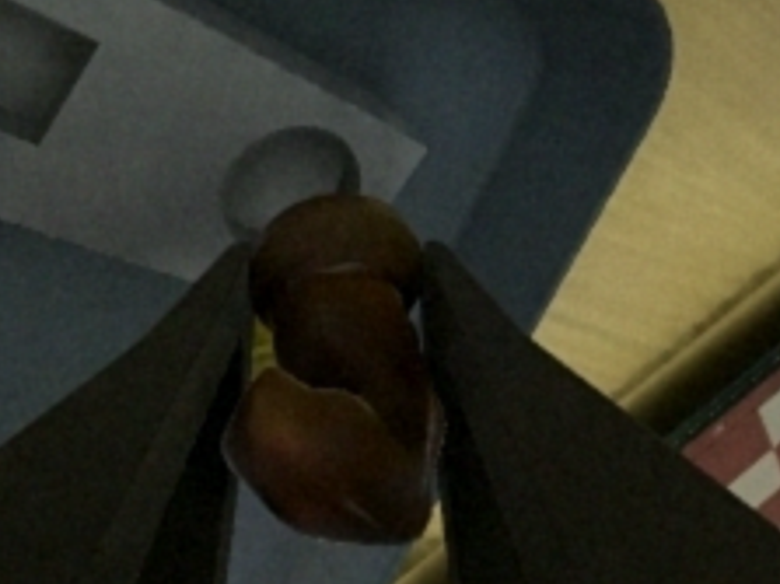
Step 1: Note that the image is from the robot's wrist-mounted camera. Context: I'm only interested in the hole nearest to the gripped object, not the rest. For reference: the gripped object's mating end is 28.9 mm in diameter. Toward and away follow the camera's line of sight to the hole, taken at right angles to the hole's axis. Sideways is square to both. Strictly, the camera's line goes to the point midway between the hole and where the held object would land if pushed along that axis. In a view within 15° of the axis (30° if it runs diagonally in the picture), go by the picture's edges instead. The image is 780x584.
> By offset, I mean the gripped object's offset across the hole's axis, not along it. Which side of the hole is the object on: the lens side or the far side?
the lens side

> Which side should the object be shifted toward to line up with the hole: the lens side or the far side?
the far side

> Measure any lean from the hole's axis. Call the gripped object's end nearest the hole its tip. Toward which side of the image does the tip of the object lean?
Right

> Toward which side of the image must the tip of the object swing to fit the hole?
Left
